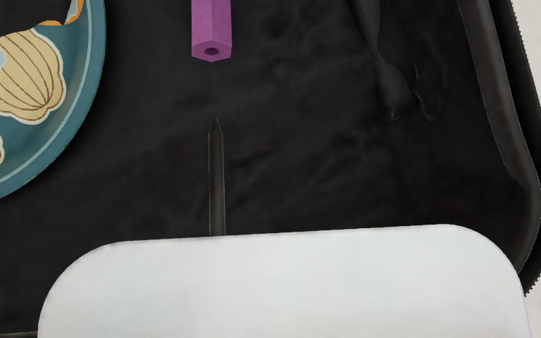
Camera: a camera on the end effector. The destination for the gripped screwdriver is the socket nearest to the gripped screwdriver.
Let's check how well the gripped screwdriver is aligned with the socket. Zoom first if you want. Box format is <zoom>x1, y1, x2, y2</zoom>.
<zoom>90, 0, 350, 260</zoom>
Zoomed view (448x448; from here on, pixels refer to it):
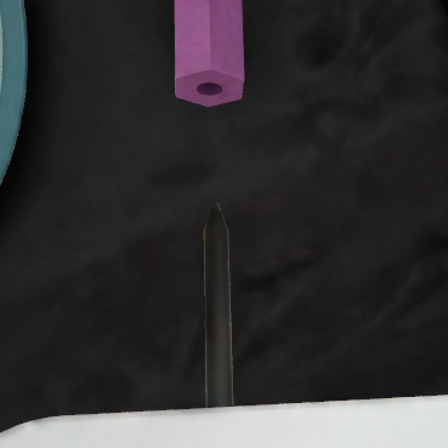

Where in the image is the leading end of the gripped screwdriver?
(215,204)

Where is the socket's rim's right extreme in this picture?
(222,89)

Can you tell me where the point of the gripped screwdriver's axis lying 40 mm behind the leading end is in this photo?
(219,376)

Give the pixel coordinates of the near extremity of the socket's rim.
(209,82)

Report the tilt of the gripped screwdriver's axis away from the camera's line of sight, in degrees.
59°

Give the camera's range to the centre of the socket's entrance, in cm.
19.5 cm

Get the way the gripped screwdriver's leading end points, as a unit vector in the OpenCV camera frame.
[-0.07, -0.91, 0.42]

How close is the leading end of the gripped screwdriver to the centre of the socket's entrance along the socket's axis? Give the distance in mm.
32.4 mm

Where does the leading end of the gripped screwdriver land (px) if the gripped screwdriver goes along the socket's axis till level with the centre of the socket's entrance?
(212,71)

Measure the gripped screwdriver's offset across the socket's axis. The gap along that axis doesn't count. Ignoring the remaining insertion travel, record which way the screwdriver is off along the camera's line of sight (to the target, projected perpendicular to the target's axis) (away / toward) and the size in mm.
Toward, 8.0 mm

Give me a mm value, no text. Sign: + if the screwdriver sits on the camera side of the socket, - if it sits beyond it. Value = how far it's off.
8.0

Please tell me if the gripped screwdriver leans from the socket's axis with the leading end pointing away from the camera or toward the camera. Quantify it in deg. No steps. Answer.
Away, 11°
